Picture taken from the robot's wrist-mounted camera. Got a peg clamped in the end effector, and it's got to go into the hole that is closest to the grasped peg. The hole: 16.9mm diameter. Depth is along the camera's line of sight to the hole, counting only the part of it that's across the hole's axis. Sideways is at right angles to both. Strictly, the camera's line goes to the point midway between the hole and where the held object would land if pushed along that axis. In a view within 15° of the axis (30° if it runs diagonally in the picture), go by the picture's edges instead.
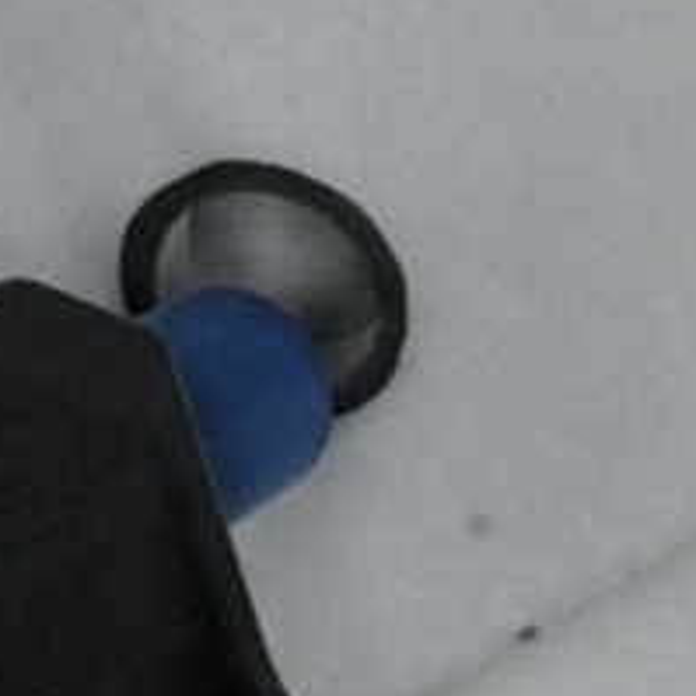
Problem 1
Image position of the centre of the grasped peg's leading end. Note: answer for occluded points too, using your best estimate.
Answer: (238, 391)
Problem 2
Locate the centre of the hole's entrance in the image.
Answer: (263, 298)
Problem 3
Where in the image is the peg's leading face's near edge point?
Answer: (290, 309)
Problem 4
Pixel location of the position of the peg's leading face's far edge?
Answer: (188, 468)
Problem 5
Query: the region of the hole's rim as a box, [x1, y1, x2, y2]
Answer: [153, 193, 378, 397]
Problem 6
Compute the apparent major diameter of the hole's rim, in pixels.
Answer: 233 px
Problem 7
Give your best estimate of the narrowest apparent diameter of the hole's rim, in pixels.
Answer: 194 px
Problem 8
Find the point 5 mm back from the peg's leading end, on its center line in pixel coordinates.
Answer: (203, 411)
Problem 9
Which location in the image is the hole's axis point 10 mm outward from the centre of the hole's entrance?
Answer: (221, 367)
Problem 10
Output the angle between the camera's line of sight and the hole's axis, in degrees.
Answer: 34°
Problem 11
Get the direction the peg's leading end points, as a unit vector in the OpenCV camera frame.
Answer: [0.53, -0.32, 0.79]
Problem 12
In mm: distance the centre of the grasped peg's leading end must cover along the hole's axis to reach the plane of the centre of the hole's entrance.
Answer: 5 mm
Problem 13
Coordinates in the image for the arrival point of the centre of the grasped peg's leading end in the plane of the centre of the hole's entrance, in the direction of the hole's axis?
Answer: (258, 355)
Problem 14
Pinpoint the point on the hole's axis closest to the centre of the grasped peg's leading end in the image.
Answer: (242, 333)
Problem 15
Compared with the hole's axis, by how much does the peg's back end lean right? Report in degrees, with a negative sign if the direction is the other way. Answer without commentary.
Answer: -17
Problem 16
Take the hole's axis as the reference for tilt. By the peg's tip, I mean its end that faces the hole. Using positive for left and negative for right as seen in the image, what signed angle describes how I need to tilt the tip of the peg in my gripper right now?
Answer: 17°
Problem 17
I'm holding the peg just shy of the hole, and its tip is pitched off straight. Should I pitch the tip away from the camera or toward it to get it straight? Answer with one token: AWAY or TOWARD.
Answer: TOWARD
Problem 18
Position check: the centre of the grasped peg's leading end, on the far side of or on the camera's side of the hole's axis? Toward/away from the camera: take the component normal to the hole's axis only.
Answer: far side
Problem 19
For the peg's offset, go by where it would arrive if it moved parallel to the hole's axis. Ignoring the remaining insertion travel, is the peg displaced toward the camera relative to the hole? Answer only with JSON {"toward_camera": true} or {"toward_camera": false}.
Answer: {"toward_camera": false}
